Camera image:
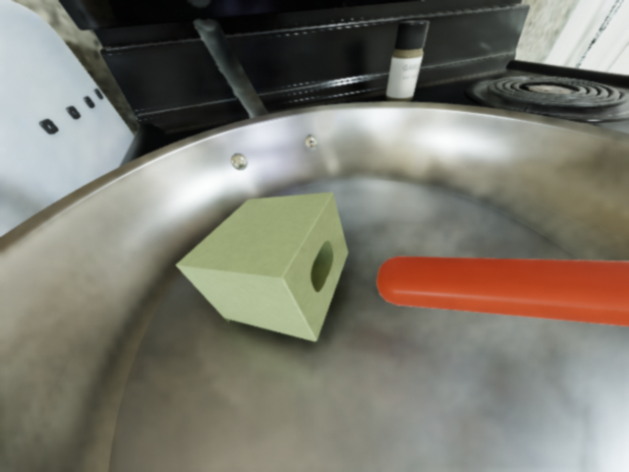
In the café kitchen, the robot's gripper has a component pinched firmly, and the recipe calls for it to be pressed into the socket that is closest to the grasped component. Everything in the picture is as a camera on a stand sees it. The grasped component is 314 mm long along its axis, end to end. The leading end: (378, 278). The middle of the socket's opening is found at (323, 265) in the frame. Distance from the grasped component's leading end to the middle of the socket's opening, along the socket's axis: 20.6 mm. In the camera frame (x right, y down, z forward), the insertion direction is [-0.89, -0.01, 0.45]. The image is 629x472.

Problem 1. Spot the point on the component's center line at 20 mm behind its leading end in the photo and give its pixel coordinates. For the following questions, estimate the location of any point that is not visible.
(451, 282)
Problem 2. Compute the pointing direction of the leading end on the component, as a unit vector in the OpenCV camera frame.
[-0.88, 0.03, 0.47]
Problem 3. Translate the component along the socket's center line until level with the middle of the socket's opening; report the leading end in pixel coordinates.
(321, 272)
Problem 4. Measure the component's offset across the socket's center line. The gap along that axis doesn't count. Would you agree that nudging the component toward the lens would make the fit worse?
Yes
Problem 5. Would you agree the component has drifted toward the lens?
Yes
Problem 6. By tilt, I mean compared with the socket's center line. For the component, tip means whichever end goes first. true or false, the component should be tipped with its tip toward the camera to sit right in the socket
true
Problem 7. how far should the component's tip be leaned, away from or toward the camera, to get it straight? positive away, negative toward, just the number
-2°
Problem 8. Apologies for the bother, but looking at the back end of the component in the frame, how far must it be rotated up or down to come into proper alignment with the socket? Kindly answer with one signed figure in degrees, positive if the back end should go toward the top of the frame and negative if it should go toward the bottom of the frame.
-2°
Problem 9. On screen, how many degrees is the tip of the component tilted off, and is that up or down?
2°, down
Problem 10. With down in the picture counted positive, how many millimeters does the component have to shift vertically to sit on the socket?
-2.8 mm
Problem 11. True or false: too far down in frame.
True
